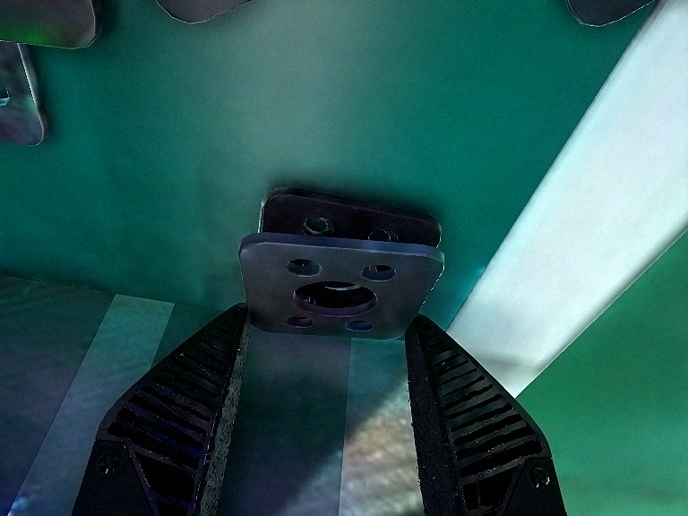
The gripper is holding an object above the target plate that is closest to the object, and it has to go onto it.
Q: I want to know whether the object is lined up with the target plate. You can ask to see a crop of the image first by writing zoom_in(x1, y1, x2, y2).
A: zoom_in(160, 40, 520, 400)
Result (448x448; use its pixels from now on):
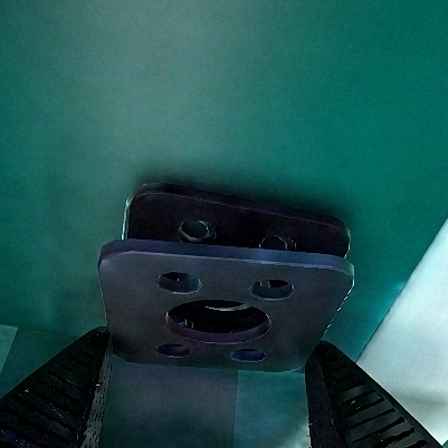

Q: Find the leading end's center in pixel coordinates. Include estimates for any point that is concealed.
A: (218, 312)

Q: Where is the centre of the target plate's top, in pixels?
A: (223, 291)

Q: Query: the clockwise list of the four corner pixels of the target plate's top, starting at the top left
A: (130, 184), (361, 229), (291, 369), (115, 339)

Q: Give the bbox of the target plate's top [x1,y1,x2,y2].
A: [115, 184, 361, 369]

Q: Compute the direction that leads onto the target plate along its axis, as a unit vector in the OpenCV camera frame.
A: [0.07, -0.74, 0.67]

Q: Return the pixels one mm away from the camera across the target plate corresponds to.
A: 2.5

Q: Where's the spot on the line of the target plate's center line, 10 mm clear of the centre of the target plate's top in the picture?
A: (219, 322)

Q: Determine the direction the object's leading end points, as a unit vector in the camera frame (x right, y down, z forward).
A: [0.03, -0.87, 0.50]

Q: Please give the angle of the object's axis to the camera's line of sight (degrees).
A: 64.3

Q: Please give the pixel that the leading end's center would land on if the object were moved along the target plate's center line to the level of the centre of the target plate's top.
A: (222, 272)

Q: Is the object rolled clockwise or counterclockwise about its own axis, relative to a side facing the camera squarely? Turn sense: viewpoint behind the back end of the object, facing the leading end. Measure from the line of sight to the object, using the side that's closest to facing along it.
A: Clockwise

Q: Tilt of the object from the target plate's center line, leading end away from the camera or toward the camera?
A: Toward

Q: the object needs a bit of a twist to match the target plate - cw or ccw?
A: cw

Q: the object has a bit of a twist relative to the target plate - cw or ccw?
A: ccw

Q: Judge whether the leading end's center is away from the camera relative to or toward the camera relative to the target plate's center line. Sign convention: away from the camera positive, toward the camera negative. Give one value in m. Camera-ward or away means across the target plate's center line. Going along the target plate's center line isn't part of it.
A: -0.0071

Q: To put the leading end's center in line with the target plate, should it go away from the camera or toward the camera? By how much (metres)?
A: 0.0071 m away

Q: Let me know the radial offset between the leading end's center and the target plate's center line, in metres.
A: 0.0071
